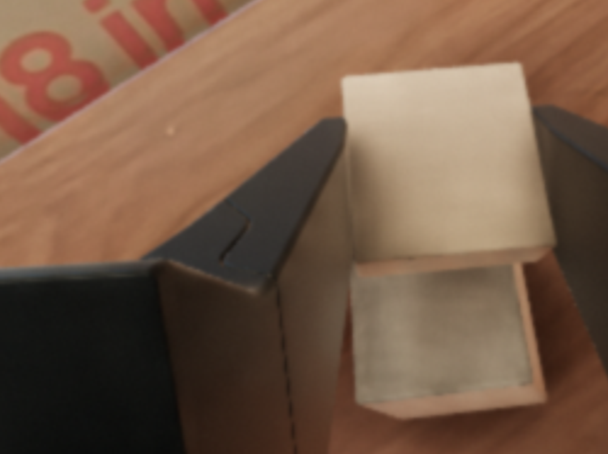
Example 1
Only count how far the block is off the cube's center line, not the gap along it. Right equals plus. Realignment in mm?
-3.8 mm

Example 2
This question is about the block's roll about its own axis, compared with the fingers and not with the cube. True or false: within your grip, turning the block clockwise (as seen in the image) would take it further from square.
False

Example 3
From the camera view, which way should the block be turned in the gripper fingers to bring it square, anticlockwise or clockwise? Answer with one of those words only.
clockwise

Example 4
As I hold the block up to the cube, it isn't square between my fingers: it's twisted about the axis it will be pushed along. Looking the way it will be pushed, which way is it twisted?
Counterclockwise

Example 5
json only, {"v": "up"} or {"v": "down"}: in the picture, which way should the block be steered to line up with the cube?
{"v": "down"}

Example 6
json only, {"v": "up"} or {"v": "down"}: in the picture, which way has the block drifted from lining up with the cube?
{"v": "up"}

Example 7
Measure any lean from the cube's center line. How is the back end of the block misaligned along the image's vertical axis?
Tilted down

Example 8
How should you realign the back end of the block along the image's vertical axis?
Tilt it up

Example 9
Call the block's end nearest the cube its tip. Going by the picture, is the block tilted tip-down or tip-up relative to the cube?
tip-up

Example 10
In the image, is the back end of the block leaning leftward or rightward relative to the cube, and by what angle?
Rightward, 13°
